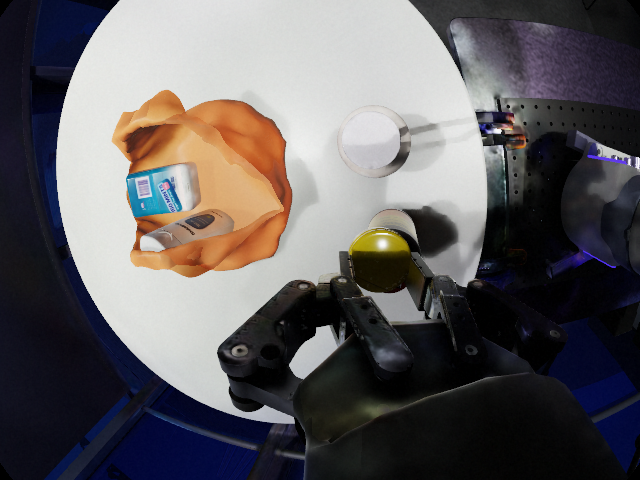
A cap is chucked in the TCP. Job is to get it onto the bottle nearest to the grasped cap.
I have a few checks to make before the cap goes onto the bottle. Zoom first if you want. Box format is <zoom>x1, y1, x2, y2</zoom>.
<zoom>300, 190, 440, 330</zoom>
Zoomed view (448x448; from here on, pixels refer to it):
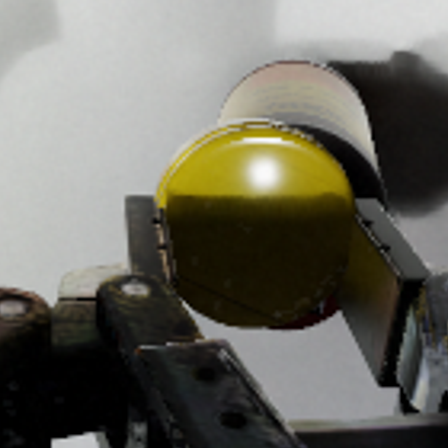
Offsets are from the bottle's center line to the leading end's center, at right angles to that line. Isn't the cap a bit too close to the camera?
Yes
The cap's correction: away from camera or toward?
Away from the camera.
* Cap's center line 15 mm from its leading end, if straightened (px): (242, 244)
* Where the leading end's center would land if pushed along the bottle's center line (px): (250, 201)
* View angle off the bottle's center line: 25.7°
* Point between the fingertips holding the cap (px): (247, 241)
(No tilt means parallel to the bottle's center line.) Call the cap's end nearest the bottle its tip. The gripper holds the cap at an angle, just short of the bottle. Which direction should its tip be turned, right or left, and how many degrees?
Right, 11.0 degrees
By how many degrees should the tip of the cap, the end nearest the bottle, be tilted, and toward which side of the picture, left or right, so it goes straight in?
11.0° to the right
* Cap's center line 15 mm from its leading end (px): (259, 233)
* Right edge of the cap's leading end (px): (341, 220)
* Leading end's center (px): (248, 214)
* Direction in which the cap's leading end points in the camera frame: [0.07, -0.17, 0.98]
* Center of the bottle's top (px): (285, 266)
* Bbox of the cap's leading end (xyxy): [151, 118, 342, 306]
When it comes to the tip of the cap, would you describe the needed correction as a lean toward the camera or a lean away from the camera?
Toward
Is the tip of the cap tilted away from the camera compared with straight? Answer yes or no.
yes
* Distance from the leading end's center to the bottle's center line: 17 mm
